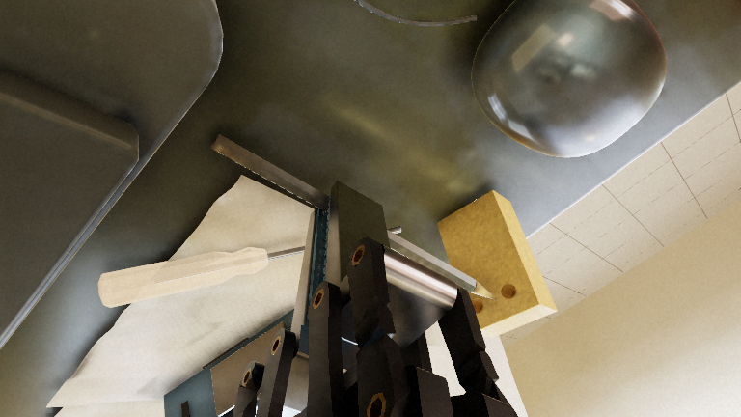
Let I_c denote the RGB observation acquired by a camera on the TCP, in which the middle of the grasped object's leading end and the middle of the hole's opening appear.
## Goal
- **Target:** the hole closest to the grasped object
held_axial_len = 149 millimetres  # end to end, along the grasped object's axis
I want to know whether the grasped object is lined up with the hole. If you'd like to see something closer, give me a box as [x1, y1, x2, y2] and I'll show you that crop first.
[440, 270, 540, 370]
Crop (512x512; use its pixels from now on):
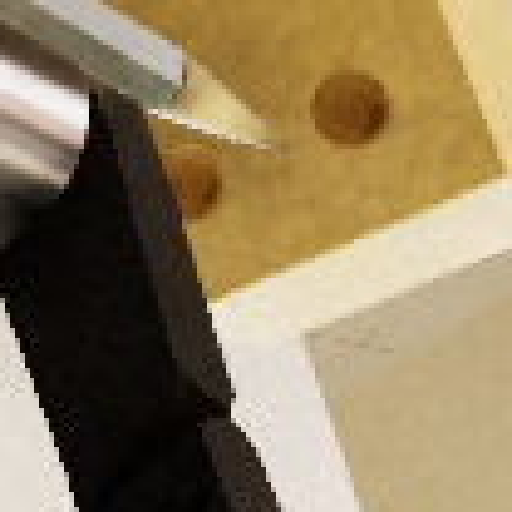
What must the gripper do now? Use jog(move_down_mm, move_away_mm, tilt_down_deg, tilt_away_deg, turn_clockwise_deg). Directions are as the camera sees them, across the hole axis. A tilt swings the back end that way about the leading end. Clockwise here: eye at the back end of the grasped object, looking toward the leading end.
jog(-6.0, -2.5, 8, -23, 0)
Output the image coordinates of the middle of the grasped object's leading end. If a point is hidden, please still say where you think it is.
(285, 150)
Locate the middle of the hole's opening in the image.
(349, 107)
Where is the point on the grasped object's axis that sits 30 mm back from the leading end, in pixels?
(50, 17)
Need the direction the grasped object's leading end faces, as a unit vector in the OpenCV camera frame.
[0.82, 0.47, 0.33]
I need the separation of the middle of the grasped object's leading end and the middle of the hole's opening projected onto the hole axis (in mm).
4.6 mm
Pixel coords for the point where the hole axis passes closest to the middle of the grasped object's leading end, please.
(328, 99)
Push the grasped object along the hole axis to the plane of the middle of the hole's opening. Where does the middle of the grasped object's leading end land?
(307, 158)
